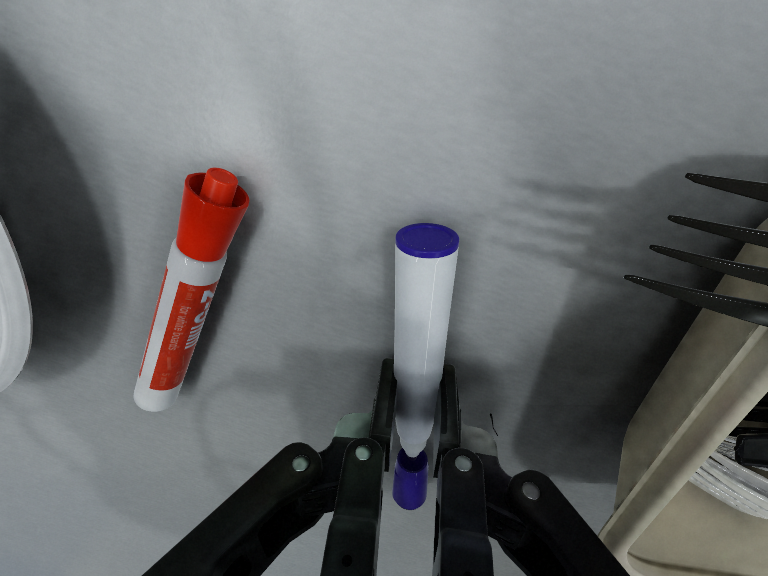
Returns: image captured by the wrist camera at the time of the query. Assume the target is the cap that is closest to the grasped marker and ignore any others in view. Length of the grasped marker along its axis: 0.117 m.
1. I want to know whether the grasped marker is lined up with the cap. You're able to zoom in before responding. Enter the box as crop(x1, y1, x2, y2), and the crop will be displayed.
crop(370, 390, 470, 490)
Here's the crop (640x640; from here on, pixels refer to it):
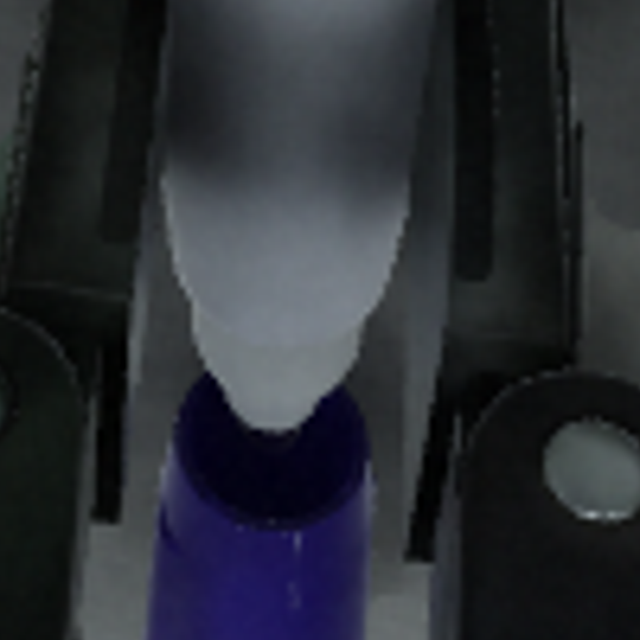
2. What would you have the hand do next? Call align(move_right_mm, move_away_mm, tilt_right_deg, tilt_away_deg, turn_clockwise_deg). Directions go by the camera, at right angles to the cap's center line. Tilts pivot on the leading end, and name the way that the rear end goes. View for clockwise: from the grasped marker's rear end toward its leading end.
align(-0.2, 0.0, 1, 2, 0)
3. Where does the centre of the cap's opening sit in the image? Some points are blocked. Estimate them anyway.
[271, 438]
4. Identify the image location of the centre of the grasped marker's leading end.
[274, 436]
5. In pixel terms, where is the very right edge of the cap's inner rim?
[356, 450]
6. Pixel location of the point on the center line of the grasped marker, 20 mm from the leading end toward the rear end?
[285, 276]
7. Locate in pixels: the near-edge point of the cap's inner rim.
[264, 518]
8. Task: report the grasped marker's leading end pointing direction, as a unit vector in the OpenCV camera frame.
[0.00, 0.82, 0.58]
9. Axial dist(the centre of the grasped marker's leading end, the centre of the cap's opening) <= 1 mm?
yes
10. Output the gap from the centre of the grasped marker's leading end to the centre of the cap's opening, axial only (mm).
0.2
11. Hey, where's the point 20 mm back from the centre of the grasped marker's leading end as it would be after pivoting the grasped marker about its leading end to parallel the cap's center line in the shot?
[289, 268]
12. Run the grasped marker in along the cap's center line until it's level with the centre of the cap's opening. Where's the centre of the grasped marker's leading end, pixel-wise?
[274, 438]
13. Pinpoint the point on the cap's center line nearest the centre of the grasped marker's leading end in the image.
[271, 436]
